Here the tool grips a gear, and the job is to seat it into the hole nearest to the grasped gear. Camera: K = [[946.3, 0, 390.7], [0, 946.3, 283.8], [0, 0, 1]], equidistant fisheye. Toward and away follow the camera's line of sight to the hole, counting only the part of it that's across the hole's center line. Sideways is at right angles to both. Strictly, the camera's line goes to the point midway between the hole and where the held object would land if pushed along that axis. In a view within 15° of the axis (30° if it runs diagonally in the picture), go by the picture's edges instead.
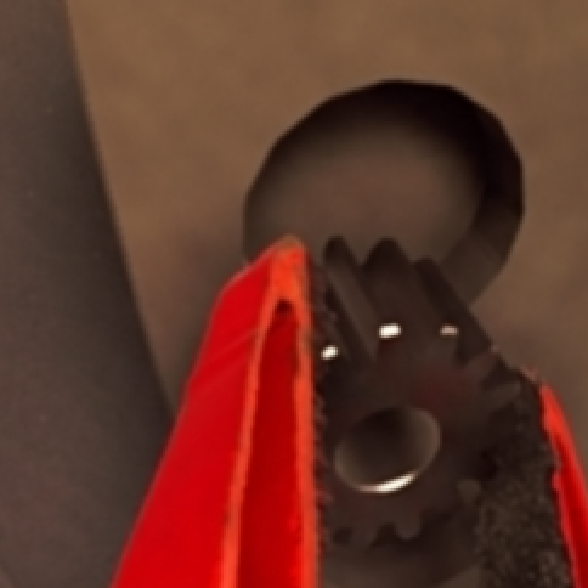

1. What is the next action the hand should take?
Swing the gear's tail end 2° to the near side, pivoting on its leading end. Move the gear 17 mm right and 14 mm to the near side. Then slide it straight in.
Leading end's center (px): (337, 347)
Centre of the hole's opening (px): (389, 222)
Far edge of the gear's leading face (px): (387, 425)
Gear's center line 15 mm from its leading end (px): (365, 405)
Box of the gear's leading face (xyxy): [210, 234, 457, 446]
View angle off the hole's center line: 33°
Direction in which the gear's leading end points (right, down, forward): [-0.33, -0.52, 0.79]
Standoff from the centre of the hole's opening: 3 mm
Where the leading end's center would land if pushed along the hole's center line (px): (332, 337)
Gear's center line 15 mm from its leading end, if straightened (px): (364, 402)
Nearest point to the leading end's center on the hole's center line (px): (395, 231)
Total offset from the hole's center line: 22 mm
